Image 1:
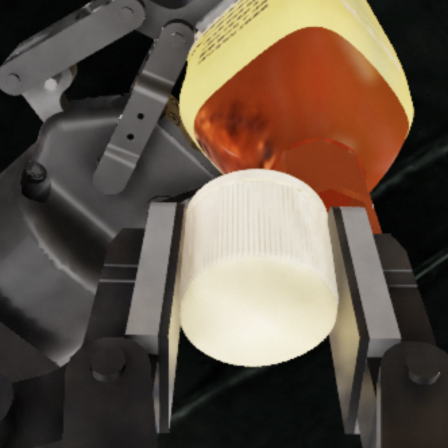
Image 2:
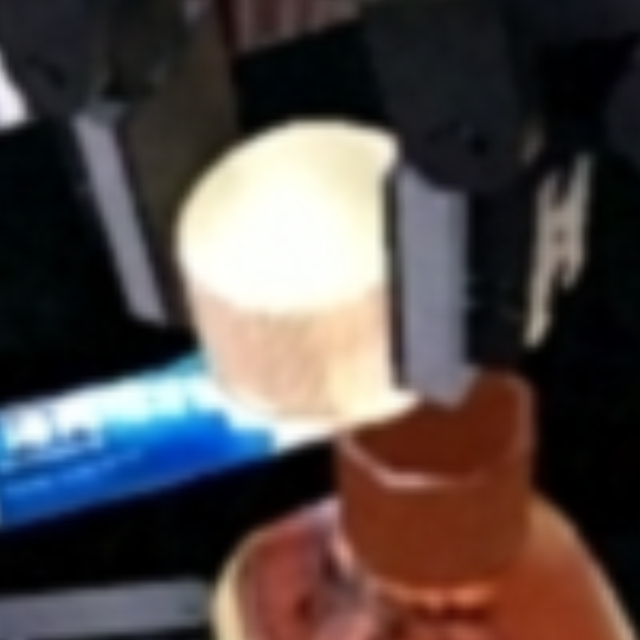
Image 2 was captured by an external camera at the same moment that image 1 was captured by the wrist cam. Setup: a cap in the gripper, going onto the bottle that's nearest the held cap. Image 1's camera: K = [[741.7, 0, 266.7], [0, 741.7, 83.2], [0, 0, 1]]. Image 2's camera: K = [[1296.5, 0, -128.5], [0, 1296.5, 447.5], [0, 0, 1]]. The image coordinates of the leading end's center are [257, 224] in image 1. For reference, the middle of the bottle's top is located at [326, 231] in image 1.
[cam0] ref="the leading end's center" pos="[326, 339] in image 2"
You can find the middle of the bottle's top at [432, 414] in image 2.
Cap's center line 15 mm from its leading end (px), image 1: [258, 275]
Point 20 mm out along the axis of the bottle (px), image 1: [338, 289]
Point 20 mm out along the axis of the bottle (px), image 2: [434, 301]
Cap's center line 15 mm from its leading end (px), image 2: [313, 267]
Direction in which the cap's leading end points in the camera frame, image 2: [0.38, 0.53, 0.76]
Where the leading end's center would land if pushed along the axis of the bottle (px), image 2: [328, 358]
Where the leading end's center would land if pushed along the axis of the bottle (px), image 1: [256, 214]
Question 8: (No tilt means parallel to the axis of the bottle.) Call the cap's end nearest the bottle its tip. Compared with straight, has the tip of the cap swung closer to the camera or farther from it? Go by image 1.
closer
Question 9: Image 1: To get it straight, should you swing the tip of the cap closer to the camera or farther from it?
farther
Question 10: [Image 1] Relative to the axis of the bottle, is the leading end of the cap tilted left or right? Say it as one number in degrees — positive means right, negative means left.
2
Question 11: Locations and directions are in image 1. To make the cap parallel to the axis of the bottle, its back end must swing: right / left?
Right
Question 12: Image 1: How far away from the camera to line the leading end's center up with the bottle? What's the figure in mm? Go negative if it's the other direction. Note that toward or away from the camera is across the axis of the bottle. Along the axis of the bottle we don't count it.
6.9
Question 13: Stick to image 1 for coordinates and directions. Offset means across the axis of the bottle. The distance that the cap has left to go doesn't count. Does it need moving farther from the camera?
Yes.
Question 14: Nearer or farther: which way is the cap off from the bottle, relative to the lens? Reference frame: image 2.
Farther
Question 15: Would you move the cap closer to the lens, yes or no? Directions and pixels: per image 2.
Yes
